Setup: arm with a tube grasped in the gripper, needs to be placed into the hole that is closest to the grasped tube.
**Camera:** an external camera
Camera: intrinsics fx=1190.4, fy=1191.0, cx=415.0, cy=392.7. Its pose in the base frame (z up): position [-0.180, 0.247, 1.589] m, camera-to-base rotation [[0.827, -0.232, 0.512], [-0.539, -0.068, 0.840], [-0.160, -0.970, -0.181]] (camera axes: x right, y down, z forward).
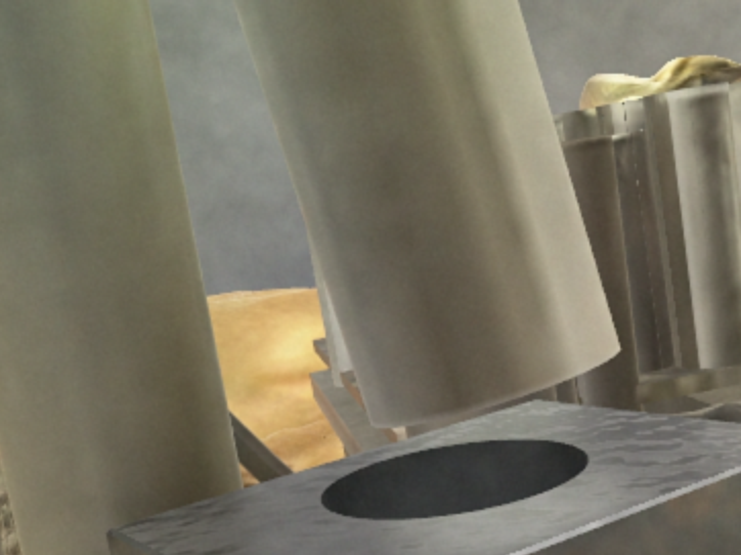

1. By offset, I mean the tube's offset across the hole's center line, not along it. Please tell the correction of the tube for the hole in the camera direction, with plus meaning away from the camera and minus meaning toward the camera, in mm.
-6.8 mm
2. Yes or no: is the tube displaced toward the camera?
No
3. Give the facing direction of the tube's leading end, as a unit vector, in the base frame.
[0.09, -0.12, -0.99]
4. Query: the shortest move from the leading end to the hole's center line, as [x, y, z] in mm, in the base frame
[-11.6, -0.4, 0.0]
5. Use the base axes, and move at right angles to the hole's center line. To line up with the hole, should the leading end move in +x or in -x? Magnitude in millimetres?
11.6 mm -x
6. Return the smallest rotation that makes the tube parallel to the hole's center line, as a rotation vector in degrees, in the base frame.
[7, 5, 0]
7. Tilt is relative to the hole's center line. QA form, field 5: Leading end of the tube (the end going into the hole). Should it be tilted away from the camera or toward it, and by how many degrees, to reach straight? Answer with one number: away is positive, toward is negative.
3°
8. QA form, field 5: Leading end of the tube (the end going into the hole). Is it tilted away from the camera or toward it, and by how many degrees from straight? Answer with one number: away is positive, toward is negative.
-3°
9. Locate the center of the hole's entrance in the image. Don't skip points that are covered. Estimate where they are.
[453, 475]
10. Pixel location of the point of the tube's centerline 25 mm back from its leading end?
[451, 247]
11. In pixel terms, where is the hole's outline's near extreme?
[456, 514]
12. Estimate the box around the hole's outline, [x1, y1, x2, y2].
[320, 439, 588, 519]
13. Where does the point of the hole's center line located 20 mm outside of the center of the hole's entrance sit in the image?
[435, 362]
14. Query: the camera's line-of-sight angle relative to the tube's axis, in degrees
82
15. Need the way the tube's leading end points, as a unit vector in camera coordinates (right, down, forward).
[0.30, 0.95, 0.12]
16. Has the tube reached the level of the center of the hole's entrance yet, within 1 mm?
No
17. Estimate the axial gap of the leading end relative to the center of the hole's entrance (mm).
13.4
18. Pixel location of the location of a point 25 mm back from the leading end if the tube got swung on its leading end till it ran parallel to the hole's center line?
[472, 242]
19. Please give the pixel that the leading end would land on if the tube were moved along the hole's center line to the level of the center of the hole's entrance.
[505, 458]
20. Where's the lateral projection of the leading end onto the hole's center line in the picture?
[441, 400]
